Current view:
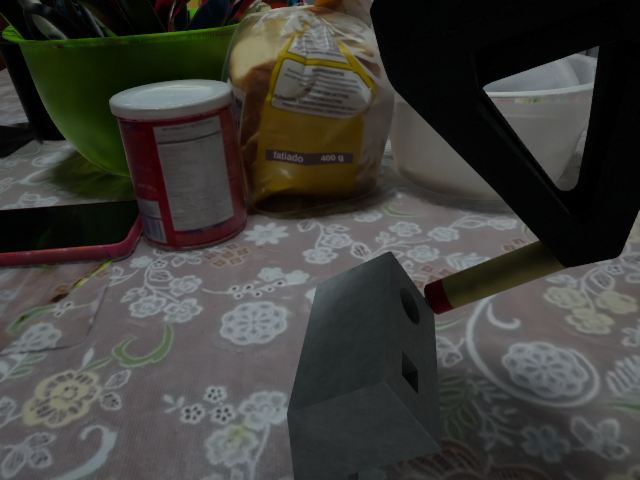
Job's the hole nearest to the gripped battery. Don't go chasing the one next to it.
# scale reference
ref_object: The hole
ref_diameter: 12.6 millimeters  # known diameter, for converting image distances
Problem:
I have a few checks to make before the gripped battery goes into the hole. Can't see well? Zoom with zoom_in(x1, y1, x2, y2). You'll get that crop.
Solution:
zoom_in(390, 170, 590, 370)
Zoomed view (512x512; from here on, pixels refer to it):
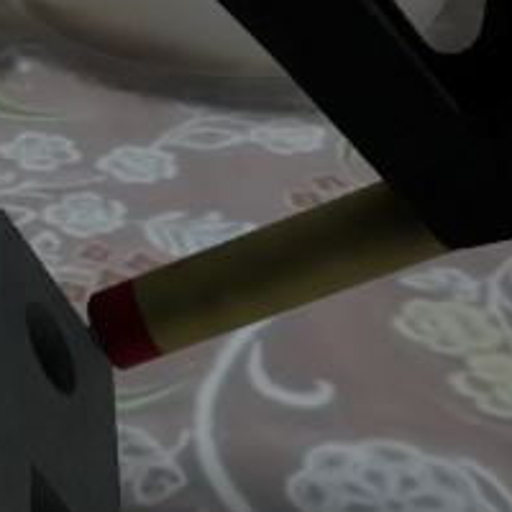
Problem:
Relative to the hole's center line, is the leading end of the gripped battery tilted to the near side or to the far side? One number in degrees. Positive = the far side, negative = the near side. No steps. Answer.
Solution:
-1
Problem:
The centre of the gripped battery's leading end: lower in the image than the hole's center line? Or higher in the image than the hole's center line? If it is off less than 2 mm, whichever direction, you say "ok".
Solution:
ok
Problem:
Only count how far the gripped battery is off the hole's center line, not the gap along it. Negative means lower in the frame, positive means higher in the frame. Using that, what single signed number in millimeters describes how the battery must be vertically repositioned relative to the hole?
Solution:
+1 mm
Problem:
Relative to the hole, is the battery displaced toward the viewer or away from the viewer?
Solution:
Away from the viewer
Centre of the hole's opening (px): [51, 347]
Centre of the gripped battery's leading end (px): [94, 337]
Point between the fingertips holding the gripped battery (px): [501, 206]
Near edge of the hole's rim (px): [35, 354]
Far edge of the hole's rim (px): [66, 342]
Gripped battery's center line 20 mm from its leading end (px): [246, 279]
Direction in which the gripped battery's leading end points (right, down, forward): [-0.83, 0.39, 0.40]
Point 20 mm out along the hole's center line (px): [200, 288]
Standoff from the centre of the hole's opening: 5 mm
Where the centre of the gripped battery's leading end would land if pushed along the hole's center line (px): [61, 350]
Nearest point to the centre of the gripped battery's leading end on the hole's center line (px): [84, 334]
